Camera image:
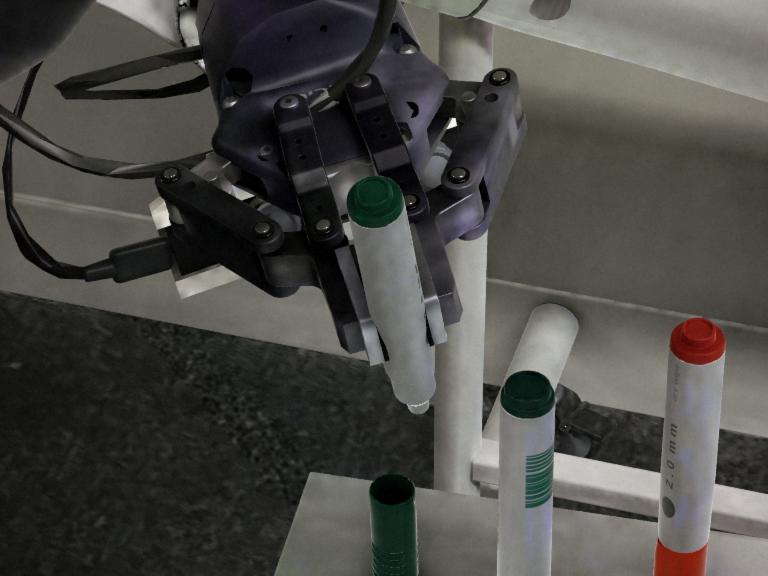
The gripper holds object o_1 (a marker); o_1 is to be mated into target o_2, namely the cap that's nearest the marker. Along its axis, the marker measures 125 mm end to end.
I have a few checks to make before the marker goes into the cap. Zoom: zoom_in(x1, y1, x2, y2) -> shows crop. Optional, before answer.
zoom_in(280, 310, 490, 520)
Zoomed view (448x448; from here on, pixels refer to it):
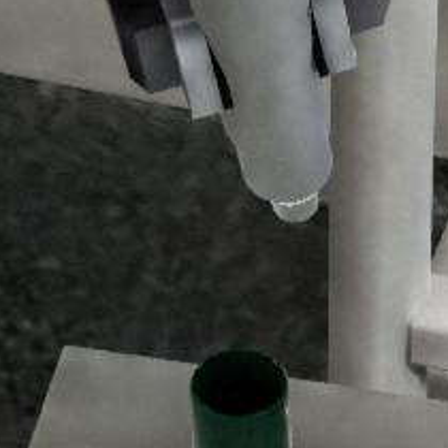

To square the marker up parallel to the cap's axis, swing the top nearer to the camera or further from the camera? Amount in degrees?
14° further

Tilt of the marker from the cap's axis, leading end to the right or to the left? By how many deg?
6° right

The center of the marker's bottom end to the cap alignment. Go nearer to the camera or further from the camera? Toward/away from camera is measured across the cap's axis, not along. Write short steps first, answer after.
Leading end at (299, 217), cap at (239, 383)
Gap along the axis ≈ 35.6 mm
Pushed straight in, it lands at (299, 375)
Its miss has a component of 7.8 px further from the camera
Scale that way ≈ 4.49 px/mm
Offset = 7.8 / 4.49 = 1.7 mm
=> Nearer
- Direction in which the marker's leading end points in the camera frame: [0.12, 0.56, 0.82]
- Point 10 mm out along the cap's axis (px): (238, 340)
